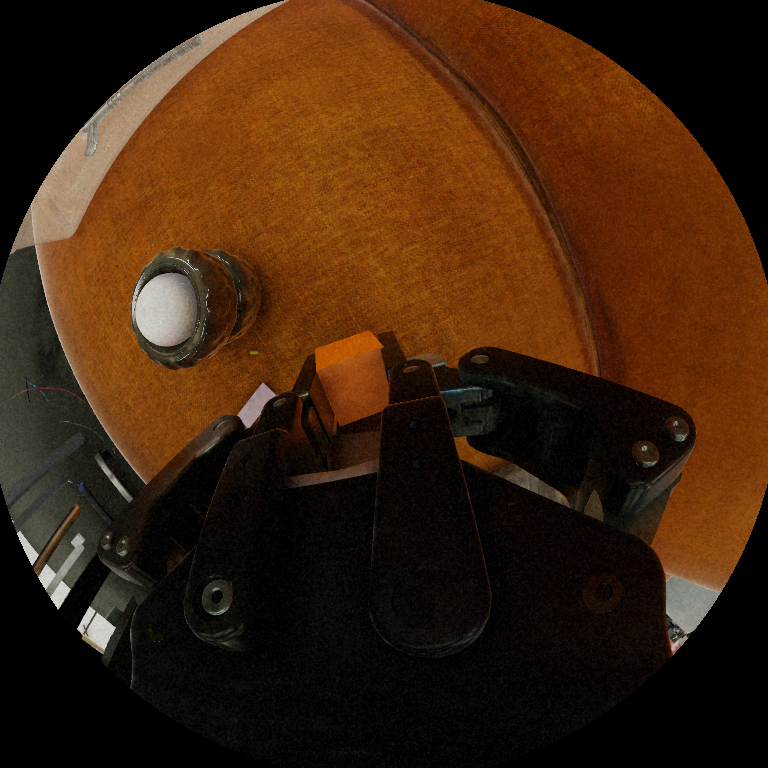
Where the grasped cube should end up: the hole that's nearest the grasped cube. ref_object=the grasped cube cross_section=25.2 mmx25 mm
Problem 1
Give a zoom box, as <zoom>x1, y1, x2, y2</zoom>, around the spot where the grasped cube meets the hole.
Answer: <zoom>320, 320, 480, 480</zoom>
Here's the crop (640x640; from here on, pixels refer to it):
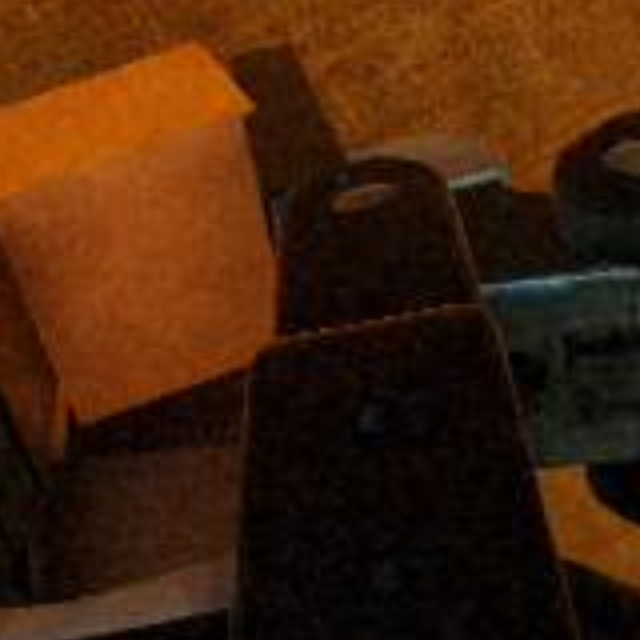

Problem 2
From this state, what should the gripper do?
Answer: Tilt the grasped cube's back end 12° to the right and 10° toward the viewer, pivoting on its leading end. Twist it 10° clockwise, as seen from its back end. Shift the grasped cube 2 mm away from the viewer. Then slide it straight in.

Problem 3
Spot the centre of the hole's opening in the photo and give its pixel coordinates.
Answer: [176, 352]

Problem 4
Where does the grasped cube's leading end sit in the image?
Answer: [176, 324]

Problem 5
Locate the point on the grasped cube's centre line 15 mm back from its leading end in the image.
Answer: [133, 202]

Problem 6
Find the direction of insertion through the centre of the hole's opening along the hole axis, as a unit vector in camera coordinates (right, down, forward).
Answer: [0.02, 0.79, 0.61]

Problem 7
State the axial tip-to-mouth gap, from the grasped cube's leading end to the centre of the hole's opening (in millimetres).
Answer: 6

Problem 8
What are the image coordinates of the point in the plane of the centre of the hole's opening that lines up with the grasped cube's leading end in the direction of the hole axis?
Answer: [179, 363]
